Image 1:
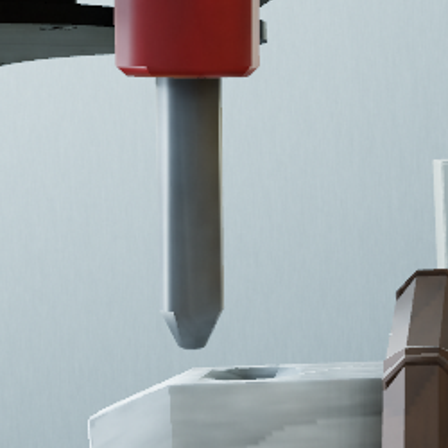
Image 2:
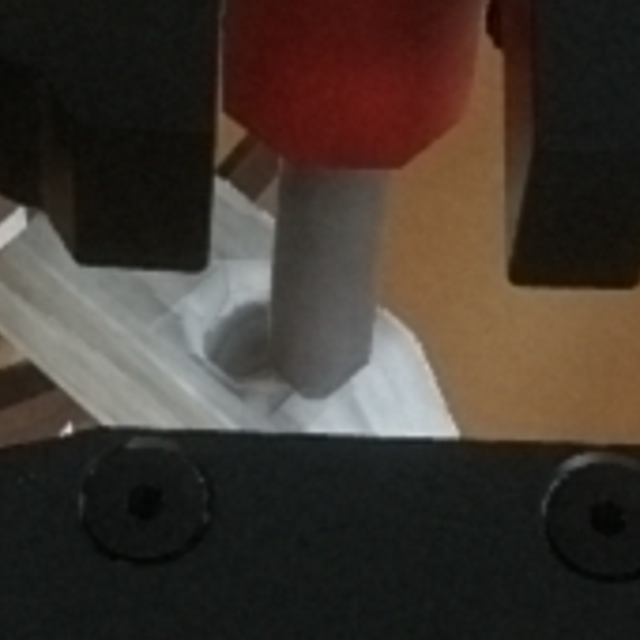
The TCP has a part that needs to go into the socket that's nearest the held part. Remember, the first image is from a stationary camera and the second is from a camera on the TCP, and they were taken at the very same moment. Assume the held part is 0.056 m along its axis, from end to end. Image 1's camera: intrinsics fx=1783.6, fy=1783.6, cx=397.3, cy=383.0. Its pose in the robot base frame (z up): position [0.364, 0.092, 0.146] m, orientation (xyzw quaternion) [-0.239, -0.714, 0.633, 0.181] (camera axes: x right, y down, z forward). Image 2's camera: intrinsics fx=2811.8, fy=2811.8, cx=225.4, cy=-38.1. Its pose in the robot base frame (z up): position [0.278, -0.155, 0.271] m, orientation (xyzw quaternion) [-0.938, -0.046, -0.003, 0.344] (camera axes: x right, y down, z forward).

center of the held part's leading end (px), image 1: [192, 348]
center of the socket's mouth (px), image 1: [252, 373]
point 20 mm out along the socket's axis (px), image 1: [240, 168]
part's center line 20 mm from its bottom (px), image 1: [189, 145]
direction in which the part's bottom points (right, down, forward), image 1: [-0.01, 0.98, 0.19]
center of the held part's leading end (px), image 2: [314, 385]
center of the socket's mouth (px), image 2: [261, 325]
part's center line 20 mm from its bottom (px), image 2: [334, 168]
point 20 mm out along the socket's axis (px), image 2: [277, 132]
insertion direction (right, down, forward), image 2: [-0.04, 0.65, 0.76]
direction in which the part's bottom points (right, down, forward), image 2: [-0.03, 0.70, 0.71]
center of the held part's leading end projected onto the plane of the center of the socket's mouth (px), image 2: [312, 407]
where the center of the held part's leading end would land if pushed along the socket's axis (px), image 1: [194, 373]
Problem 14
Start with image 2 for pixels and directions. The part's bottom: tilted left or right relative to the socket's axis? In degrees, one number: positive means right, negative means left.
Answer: 0.7
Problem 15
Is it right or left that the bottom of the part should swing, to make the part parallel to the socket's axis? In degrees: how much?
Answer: 0.7° left
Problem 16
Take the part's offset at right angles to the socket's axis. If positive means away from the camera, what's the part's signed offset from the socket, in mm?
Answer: -5.4 mm
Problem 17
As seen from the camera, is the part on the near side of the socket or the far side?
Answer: near
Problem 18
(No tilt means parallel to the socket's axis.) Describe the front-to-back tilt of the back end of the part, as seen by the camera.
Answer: Leaning away from the camera
